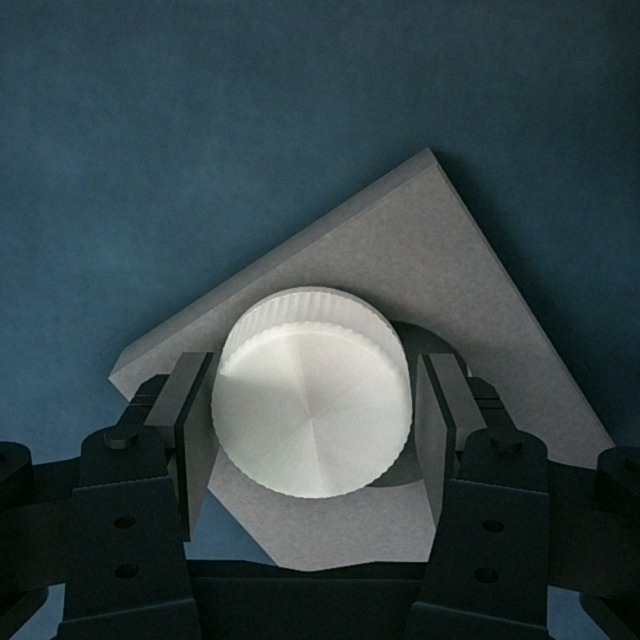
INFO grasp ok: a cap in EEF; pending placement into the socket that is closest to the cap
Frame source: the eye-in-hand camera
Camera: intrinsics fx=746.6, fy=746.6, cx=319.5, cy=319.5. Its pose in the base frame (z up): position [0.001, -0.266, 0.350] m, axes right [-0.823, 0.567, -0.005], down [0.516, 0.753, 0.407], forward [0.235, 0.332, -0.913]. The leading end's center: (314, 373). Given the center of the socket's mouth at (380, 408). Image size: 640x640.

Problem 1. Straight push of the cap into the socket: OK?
No. Shift the cap 14.4 mm right and 11.6 mm to the far side. Then slide it straight in.
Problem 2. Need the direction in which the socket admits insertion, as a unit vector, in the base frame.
[0.00, 0.00, -1.00]
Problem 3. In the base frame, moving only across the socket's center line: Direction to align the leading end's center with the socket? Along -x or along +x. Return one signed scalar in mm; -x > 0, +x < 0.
+6.5
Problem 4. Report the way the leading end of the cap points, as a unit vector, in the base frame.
[0.00, 0.01, -1.00]
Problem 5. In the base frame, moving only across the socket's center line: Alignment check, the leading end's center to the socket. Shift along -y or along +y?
+y
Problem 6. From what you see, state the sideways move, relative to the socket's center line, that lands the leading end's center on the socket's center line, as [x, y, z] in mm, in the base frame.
[-6.5, 17.4, 0.0]
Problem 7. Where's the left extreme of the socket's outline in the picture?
(284, 413)
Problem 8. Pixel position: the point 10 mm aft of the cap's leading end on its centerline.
(313, 395)
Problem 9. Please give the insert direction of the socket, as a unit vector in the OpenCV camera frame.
[0.01, -0.41, 0.91]
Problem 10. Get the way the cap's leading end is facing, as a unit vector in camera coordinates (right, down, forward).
[0.02, -0.40, 0.92]
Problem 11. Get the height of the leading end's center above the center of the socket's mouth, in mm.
3.1
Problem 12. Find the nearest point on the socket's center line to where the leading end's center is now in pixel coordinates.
(381, 415)
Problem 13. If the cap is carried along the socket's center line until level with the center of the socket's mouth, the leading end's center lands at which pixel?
(314, 366)
